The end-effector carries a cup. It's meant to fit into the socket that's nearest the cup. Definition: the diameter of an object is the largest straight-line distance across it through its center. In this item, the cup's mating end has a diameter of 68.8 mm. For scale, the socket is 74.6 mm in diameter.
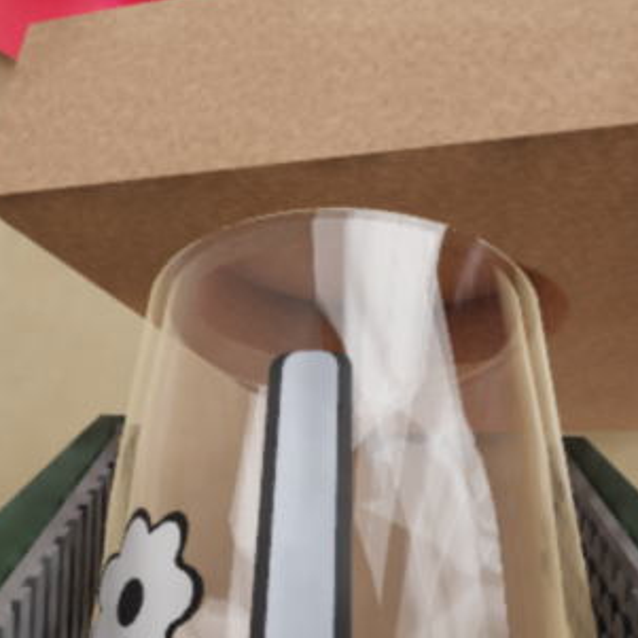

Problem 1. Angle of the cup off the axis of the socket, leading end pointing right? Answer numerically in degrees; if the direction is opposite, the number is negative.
-1

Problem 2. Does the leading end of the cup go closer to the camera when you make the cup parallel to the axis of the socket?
yes

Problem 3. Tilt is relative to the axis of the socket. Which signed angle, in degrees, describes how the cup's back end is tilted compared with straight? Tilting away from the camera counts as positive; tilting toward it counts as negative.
-10°

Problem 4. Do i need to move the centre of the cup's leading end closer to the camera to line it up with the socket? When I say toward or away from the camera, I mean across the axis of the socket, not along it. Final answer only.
no

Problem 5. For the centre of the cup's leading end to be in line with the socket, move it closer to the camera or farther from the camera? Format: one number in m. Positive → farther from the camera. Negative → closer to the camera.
0.0152

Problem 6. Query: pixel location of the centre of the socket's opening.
(377, 316)

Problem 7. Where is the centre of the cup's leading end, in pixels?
(342, 321)

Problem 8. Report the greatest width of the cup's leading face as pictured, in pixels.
386

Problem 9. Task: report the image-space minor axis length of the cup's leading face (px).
197

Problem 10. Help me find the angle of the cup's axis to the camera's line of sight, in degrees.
61

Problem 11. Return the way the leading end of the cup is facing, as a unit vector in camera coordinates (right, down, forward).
[0.03, -0.73, 0.69]

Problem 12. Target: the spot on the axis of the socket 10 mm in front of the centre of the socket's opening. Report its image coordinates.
(376, 366)

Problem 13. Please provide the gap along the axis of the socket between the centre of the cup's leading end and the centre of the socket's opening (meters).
0.0062

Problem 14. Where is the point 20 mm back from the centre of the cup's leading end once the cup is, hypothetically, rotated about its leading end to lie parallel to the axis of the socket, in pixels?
(338, 438)

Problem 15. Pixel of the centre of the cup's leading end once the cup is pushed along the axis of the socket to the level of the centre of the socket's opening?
(343, 288)
